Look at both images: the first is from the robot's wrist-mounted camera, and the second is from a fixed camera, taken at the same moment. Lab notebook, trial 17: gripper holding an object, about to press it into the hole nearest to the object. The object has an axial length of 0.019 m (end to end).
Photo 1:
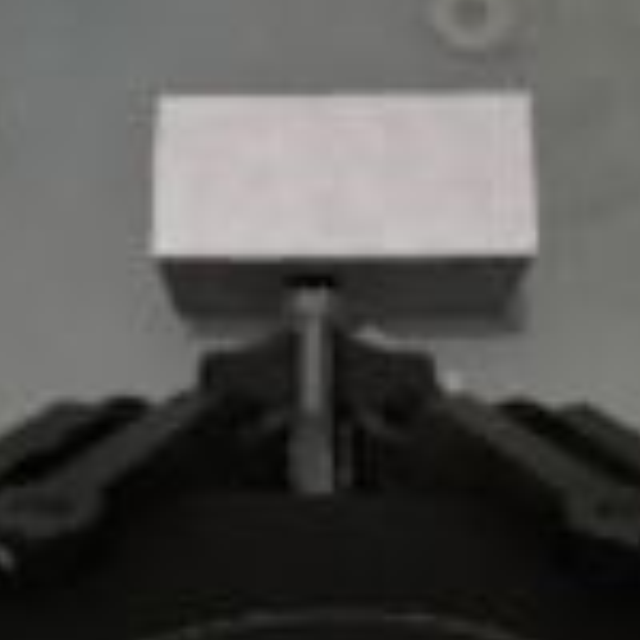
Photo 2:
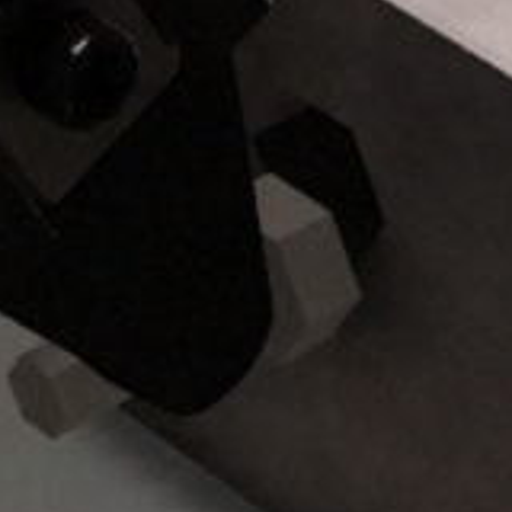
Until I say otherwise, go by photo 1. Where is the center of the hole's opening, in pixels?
[313, 281]
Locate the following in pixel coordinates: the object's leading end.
[313, 296]
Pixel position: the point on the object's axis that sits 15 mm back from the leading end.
[312, 386]
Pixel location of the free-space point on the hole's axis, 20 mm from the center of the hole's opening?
[313, 404]
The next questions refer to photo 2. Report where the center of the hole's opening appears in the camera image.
[318, 179]
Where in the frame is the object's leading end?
[301, 255]
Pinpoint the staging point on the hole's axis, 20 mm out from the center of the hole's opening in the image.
[37, 329]
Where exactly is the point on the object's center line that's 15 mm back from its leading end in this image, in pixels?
[93, 367]
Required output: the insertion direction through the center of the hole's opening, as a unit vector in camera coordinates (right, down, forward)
[0.71, -0.43, 0.55]
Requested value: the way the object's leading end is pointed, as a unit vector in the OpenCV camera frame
[0.72, -0.43, 0.55]
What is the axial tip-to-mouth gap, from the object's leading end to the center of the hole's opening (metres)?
0.001 m
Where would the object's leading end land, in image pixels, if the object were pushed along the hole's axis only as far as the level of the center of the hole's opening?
[317, 246]
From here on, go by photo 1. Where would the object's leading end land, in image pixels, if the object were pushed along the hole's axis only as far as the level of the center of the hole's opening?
[313, 288]
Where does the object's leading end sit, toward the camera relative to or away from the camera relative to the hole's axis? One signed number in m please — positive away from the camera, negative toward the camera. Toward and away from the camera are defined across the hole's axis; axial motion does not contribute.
+0.005
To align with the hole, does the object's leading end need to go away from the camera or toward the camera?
Toward
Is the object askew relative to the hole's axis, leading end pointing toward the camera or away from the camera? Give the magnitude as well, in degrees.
Away, 0.1 deg
